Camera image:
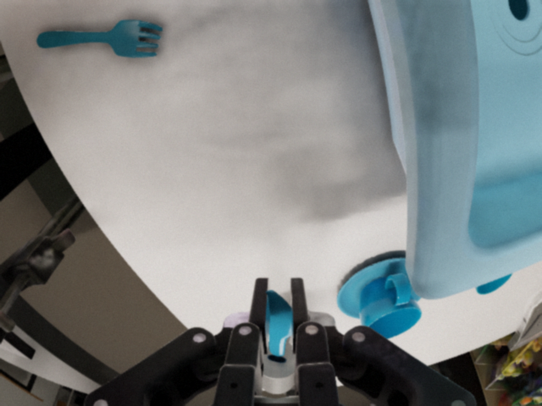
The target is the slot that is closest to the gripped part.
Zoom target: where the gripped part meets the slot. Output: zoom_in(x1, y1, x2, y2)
zoom_in(220, 290, 320, 390)
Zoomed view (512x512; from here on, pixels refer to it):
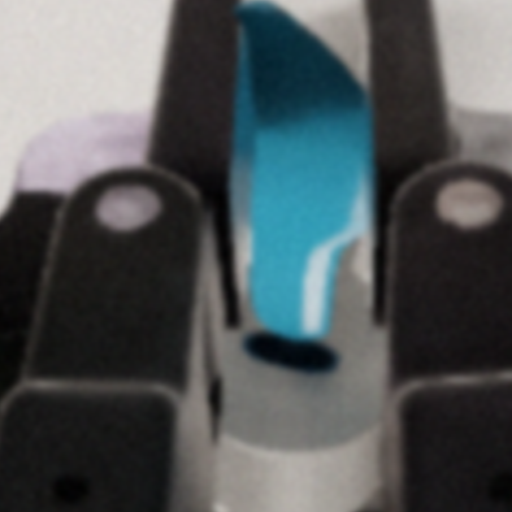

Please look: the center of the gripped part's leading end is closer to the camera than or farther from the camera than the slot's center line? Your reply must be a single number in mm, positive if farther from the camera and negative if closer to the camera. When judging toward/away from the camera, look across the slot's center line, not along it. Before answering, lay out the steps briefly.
Leading end at [292, 332], slot at [290, 352]
Gap along the axis ≈ 3.7 mm
Pushed straight in, it lands at [292, 342]
Its miss has a component of 10.2 px farther from the camera
Scale that way ≈ 5.56 px/mm
Offset = 10.2 / 5.56 = 1.8 mm
Answer: 1.8

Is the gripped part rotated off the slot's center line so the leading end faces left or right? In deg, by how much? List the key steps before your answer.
Leading end at [292, 332]
50 mm back along its center line: [296, 221]
If it were straight, that would be at [291, 178]
The difference has a component of 4.7 px right
At about 7.94 px/mm, that's 4.7 / 7.94 = 0.6 mm
Its rear end leans asin(0.6 / 50) = 1° that way, so its leading end points left
Answer: left, 1 degree

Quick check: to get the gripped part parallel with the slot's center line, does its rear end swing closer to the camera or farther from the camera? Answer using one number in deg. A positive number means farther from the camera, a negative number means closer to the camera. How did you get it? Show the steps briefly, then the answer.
If it were straight, the gripped part would be seen about 24° from end-on
It's seen about 17° from end-on
Its rear end leans 24 - 17 = 7° closer to the camera, so its leading end points farther from the camera
Answer: 7
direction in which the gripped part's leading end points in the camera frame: [0.01, 0.75, 0.67]
